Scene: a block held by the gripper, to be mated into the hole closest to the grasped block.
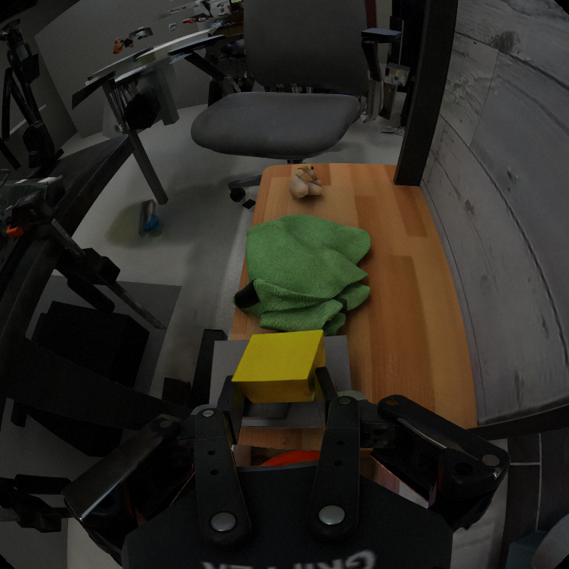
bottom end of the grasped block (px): (289, 382)
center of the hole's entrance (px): (262, 397)
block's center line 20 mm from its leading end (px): (284, 370)
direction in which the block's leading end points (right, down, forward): [0.17, 0.63, 0.75]
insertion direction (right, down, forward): [0.11, 0.53, 0.84]
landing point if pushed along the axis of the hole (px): (292, 387)
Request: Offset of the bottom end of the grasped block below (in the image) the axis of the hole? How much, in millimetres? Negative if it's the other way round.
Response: -7
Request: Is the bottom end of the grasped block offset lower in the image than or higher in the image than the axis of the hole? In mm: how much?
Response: 7 mm higher
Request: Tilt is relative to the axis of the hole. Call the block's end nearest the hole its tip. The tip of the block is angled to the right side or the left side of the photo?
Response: It is angled to the right side.
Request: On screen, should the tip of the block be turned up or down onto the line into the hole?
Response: up
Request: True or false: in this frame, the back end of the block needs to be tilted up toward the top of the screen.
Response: False
